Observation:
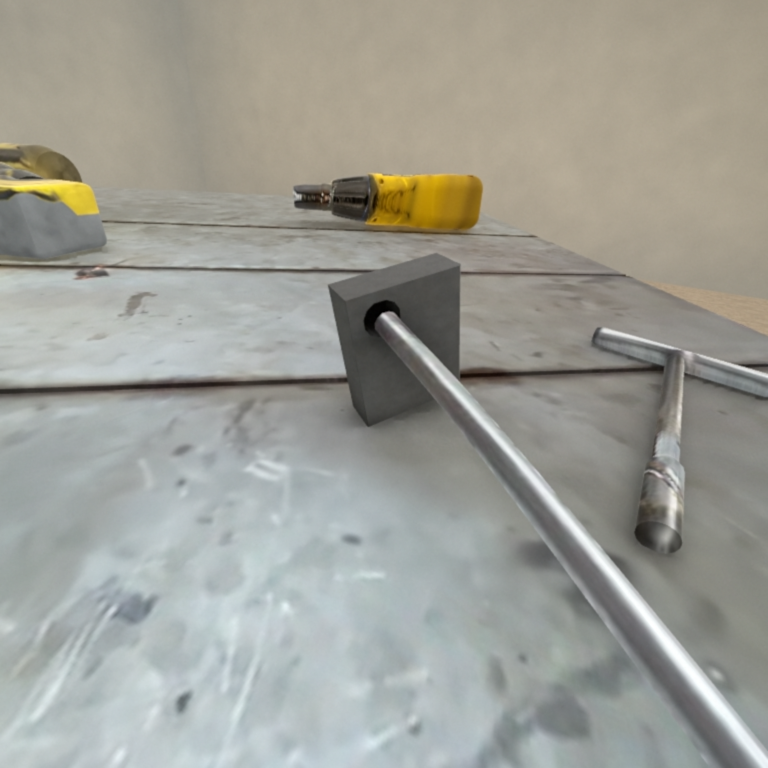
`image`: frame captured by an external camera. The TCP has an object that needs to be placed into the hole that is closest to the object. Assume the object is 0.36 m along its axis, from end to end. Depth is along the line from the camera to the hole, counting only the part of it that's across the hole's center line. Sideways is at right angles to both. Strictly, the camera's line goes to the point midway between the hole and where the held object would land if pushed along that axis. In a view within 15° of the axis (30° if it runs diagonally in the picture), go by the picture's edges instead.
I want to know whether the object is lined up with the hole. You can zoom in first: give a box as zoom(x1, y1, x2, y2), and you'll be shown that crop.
zoom(330, 280, 430, 380)
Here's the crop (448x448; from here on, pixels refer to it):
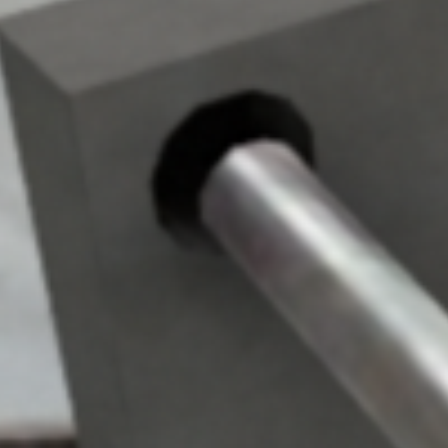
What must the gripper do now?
Tilt the object's back end 8° up in the image and 7° toward the camera, pivoting on its leading end. Then push it straight in.
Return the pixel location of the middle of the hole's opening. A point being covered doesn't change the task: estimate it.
(234, 174)
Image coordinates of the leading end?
(249, 189)
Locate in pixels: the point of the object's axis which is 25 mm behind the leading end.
(391, 375)
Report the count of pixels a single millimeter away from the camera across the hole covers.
9.8
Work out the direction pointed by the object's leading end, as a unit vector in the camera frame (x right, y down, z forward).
[-0.42, -0.66, 0.63]
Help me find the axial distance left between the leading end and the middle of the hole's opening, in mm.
1.6 mm
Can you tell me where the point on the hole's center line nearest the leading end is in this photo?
(243, 181)
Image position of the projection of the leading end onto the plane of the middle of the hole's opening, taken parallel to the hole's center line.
(241, 182)
